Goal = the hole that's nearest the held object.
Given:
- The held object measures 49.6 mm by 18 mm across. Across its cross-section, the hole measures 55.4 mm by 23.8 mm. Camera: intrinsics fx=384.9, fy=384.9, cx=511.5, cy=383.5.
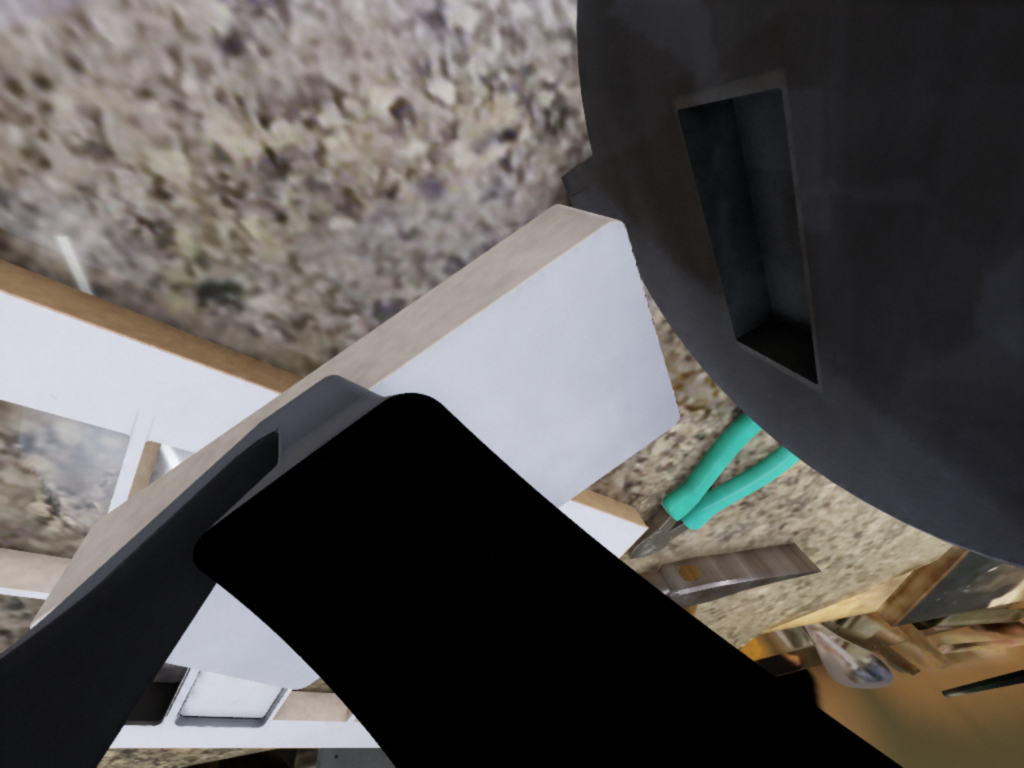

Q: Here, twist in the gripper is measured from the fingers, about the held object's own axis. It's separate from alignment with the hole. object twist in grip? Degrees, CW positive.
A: +5°

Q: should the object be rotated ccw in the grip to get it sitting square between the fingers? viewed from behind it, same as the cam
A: yes

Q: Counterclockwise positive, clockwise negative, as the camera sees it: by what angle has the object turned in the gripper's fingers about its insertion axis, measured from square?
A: -5°

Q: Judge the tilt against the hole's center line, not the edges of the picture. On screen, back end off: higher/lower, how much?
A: Lower, 3°

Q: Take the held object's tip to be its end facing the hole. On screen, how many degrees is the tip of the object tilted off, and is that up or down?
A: 3°, up

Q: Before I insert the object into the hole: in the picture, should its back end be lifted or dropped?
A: Lifted

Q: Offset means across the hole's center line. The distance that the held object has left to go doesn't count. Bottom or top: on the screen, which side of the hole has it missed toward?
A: top

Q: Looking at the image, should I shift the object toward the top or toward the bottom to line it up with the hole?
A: Shift it toward the bottom of the image.

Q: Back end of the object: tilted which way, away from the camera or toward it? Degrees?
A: Toward the camera, 7°

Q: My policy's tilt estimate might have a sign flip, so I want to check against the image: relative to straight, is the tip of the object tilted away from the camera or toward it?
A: The tip is tilted away from the camera.

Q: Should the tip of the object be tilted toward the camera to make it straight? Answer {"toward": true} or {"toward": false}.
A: {"toward": true}

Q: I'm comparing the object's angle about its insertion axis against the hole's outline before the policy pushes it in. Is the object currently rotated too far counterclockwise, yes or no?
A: No.

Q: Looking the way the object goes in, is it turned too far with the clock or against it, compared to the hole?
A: With it

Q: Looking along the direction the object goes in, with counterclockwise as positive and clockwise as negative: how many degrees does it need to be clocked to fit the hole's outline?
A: 7°
